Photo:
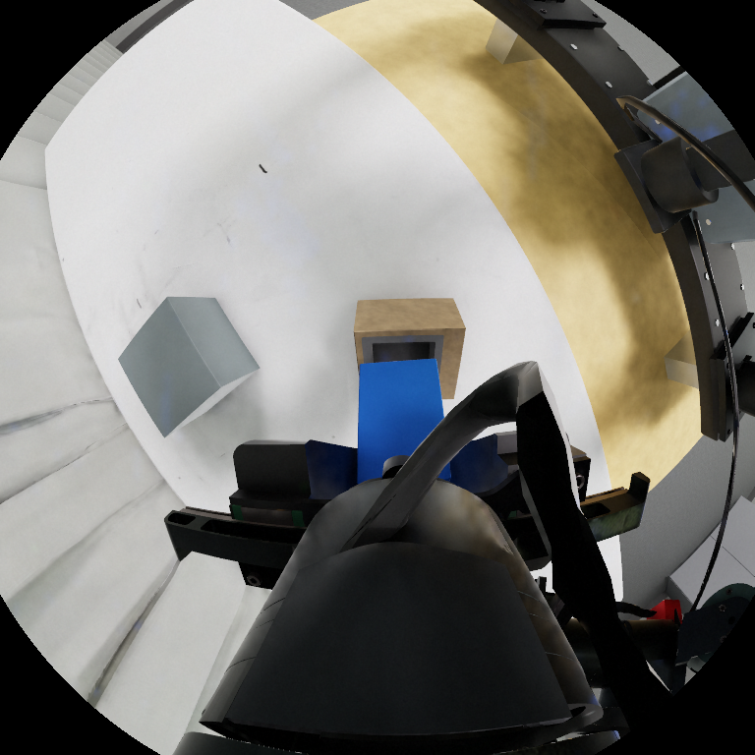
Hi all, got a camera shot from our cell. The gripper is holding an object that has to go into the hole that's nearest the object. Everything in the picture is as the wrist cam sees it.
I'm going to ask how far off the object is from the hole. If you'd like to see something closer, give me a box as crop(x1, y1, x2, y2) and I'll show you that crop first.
crop(270, 270, 480, 480)
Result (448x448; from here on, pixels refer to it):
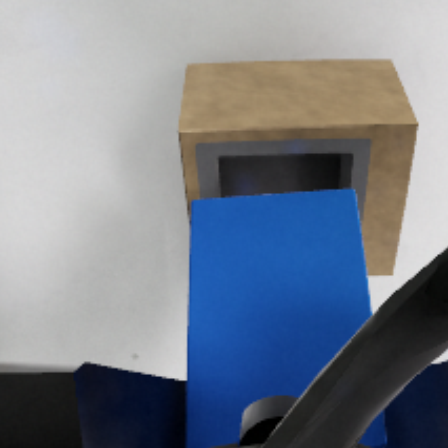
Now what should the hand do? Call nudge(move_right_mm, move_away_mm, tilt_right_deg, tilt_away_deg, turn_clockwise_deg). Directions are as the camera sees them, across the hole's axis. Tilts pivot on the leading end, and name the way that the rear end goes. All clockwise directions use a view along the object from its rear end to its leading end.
nudge(2.7, 13.9, 1, -14, 4)
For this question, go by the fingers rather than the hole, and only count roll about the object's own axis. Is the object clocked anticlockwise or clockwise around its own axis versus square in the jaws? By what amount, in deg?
1 degree anticlockwise
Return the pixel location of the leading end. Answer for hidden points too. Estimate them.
[277, 238]
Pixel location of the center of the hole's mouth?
[283, 209]
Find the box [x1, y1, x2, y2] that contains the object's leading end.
[190, 187, 355, 280]
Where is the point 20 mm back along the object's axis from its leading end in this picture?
[280, 298]
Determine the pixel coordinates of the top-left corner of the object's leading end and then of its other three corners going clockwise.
[190, 199], [355, 187], [348, 271], [212, 280]
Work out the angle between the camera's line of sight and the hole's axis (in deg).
41
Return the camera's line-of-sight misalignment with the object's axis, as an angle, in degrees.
57
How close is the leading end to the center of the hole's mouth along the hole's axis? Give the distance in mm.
29.3 mm
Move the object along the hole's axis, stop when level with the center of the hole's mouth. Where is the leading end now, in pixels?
[272, 178]
